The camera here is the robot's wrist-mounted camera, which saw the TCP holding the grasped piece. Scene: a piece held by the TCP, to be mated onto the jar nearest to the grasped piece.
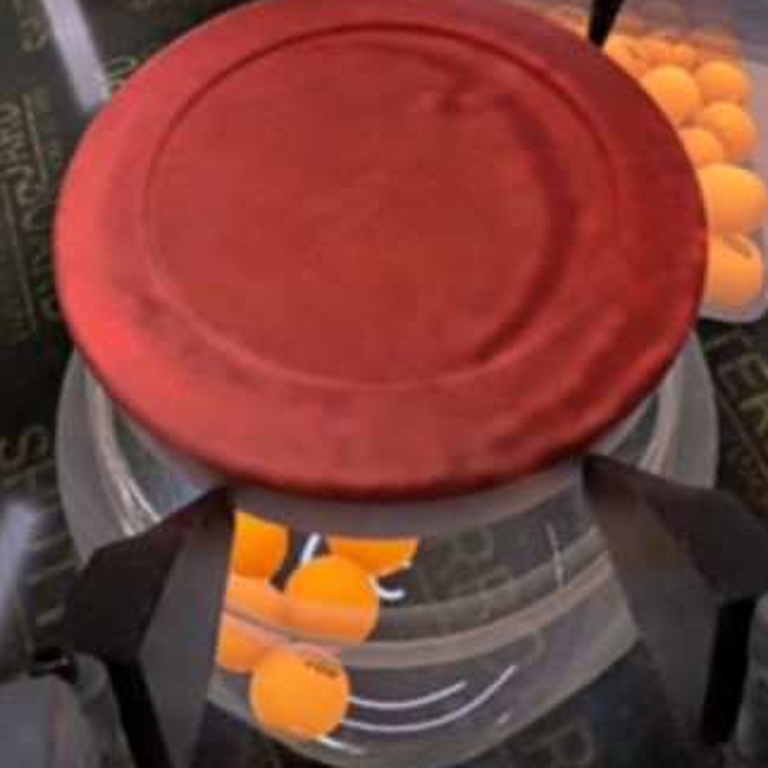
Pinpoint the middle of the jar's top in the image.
(382, 321)
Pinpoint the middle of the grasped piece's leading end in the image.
(380, 242)
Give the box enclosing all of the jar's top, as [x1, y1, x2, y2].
[84, 116, 682, 627]
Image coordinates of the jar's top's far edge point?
(374, 116)
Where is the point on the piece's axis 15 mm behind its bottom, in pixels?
(379, 197)
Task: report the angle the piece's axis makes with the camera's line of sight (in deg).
36
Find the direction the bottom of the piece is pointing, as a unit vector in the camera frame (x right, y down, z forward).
[0.01, 0.29, 0.96]
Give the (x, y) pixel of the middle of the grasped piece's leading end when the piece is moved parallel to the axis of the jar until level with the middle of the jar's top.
(382, 291)
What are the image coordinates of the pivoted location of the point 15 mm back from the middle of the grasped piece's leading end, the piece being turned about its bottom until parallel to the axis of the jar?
(378, 193)
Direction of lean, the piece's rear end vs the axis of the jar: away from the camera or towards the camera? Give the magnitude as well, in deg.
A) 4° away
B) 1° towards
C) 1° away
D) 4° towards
D
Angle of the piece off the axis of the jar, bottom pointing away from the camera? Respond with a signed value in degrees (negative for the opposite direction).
4
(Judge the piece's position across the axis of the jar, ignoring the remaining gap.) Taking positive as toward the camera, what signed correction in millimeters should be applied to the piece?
+8.4 mm
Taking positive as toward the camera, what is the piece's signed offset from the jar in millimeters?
-8.4 mm
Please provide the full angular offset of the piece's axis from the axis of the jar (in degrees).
4
